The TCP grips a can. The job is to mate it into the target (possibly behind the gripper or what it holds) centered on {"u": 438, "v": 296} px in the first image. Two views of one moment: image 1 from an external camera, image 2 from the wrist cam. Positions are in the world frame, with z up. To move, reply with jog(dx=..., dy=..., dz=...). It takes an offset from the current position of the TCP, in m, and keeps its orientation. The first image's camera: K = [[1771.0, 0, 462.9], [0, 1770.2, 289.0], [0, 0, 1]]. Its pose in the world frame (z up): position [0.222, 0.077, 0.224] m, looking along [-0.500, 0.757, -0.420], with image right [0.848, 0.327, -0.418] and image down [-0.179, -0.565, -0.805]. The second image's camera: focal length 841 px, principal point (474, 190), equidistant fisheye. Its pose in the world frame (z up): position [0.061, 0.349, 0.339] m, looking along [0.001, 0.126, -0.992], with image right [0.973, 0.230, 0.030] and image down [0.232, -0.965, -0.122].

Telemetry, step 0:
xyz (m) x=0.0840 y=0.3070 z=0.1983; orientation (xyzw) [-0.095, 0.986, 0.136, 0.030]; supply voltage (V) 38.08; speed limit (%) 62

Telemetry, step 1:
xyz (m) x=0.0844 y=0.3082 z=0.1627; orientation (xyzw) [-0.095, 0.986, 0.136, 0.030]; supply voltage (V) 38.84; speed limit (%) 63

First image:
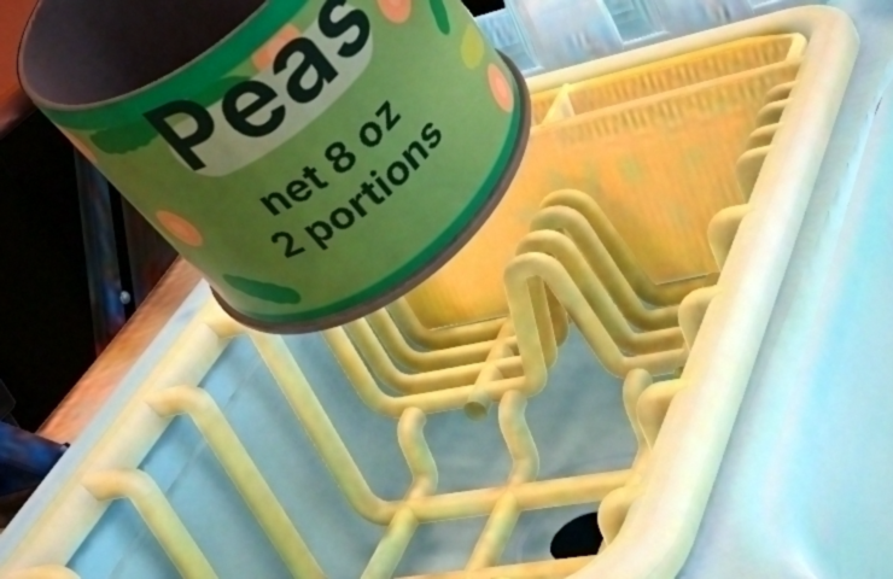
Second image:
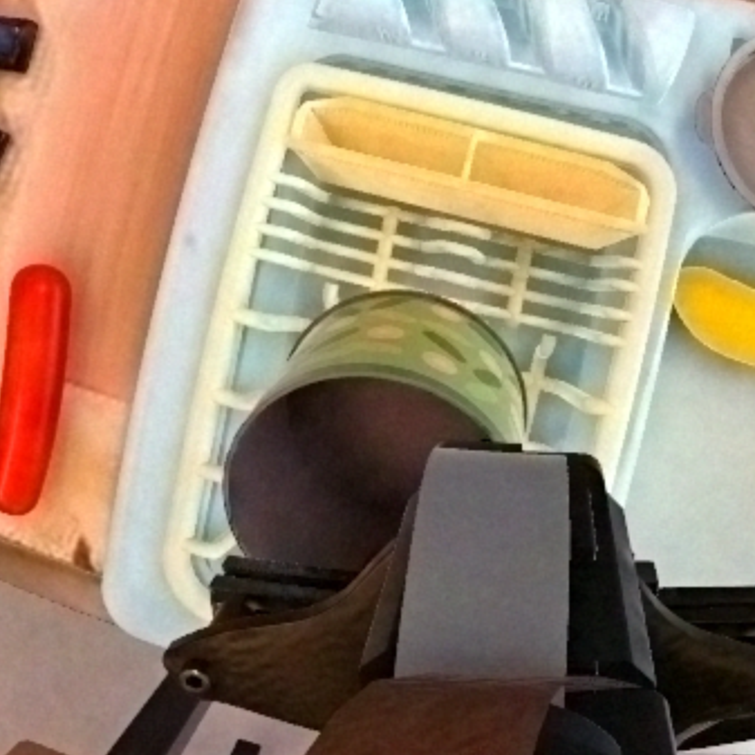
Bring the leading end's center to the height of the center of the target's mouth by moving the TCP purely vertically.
jog(dx=0.0000, dy=0.0000, dz=-0.0256)
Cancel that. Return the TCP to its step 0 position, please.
jog(dx=-0.0004, dy=-0.0012, dz=0.0356)
